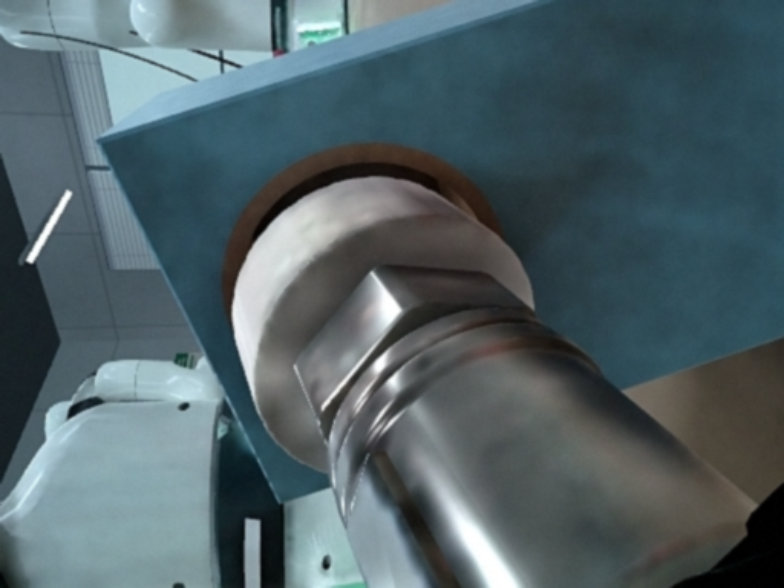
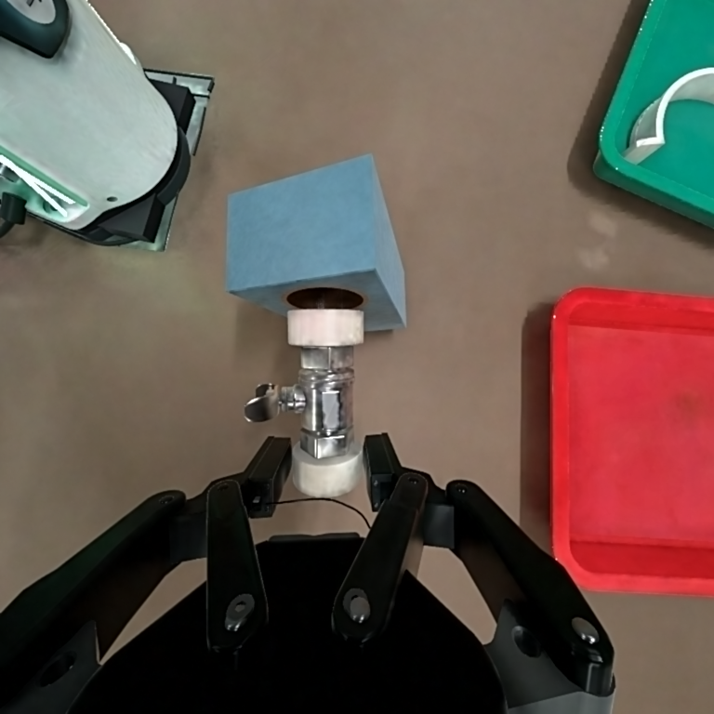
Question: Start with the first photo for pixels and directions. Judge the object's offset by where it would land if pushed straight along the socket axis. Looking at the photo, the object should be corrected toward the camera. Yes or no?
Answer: No
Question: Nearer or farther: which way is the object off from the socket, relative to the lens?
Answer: Nearer
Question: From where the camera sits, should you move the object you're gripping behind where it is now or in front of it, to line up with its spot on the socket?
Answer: Behind
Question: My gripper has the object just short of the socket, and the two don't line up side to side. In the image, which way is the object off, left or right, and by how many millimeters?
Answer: Left, 2 mm
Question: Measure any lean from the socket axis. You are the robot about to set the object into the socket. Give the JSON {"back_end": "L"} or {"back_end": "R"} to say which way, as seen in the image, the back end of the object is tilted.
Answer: {"back_end": "R"}
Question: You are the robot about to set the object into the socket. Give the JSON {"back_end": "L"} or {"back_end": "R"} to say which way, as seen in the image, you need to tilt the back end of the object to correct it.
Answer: {"back_end": "L"}
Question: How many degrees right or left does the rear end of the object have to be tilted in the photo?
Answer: 11° left.
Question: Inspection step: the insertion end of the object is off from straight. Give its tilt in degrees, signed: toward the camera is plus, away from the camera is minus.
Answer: 5°
